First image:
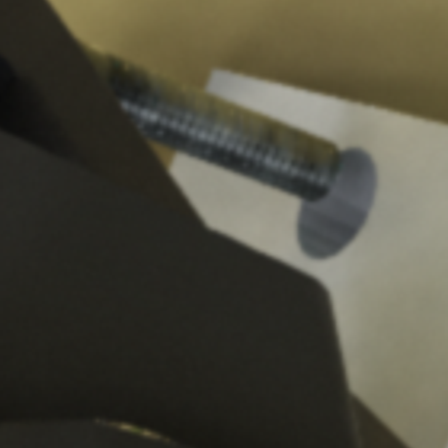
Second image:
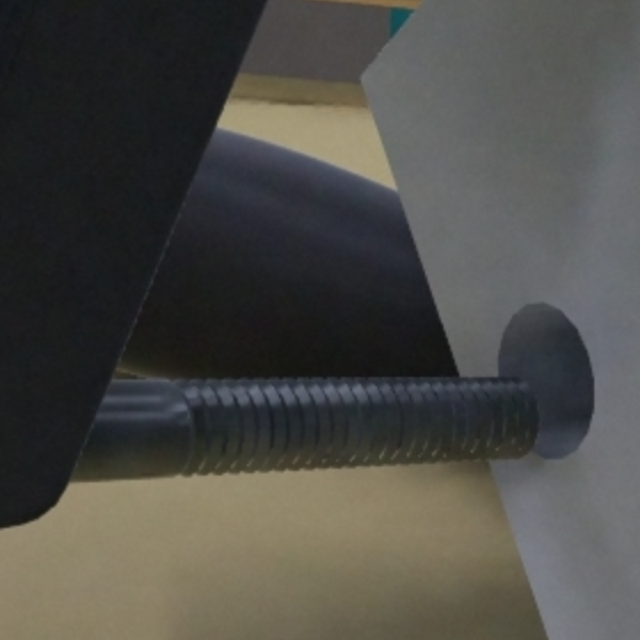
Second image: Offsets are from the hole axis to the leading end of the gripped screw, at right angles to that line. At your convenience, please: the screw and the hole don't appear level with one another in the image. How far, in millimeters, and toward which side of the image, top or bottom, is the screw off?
Toward the bottom, 1.8 mm

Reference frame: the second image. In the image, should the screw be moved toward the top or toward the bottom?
Top

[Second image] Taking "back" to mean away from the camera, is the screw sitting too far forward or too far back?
too far back

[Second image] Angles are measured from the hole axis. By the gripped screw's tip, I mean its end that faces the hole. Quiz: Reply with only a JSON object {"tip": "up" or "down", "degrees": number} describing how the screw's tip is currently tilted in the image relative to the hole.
{"tip": "down", "degrees": 6}

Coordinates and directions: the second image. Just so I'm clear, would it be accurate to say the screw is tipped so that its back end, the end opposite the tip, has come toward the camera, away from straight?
Yes

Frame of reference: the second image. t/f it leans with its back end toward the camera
true
